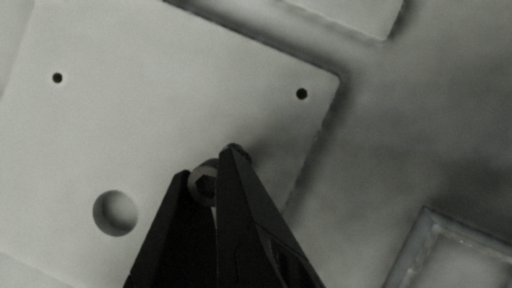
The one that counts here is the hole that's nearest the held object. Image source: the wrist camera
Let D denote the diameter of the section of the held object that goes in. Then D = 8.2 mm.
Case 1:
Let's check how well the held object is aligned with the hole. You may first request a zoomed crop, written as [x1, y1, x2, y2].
[180, 120, 280, 220]
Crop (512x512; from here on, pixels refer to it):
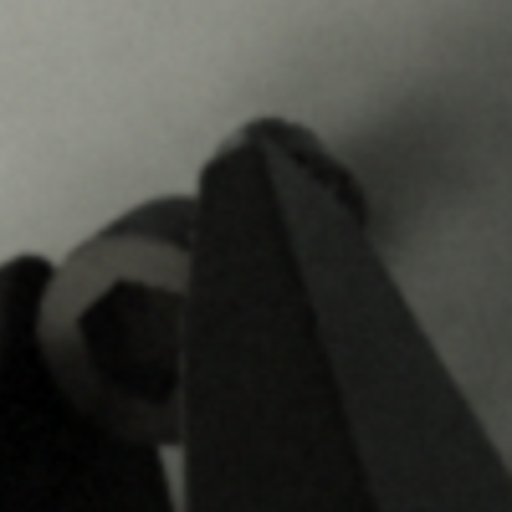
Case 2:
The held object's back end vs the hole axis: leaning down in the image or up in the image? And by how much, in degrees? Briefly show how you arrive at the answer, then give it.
Leading end at (308, 207)
20 mm back along its center line: (193, 298)
If it were straight, that would be at (250, 258)
The difference has a component of 43.2 px down in the image
At about 16.69 px/mm, that's 43.2 / 16.69 = 2.6 mm
Its back end leans asin(2.6 / 20) = 7° that way, so its leading end points up in the image
Answer: down, 7 degrees
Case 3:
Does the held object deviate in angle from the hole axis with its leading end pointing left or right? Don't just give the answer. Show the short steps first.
Leading end at (308, 207)
20 mm back along its center line: (193, 298)
If it were straight, that would be at (250, 258)
The difference has a component of 59.1 px left
At about 16.63 px/mm, that's 59.1 / 16.63 = 3.6 mm
Its back end leans asin(3.6 / 20) = 10° that way, so its leading end points right
Answer: right
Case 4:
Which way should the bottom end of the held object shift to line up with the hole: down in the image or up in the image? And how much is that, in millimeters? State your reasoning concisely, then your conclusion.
Leading end at (308, 207), hole at (274, 184)
Gap along the axis ≈ 3.3 mm
Pushed straight in, it lands at (316, 200)
Its miss has a component of 14.6 px down in the image
Scale that way ≈ 14.6 px/mm
Offset = 14.6 / 14.6 = 1.0 mm
Answer: up, 1.0 mm
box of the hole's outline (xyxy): [210, 119, 338, 249]
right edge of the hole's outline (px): (339, 185)
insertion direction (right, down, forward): [0.14, -0.12, 0.98]
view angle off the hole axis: 13 degrees
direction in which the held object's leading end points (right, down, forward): [0.31, -0.24, 0.92]
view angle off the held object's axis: 26 degrees
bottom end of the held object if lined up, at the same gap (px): (265, 191)
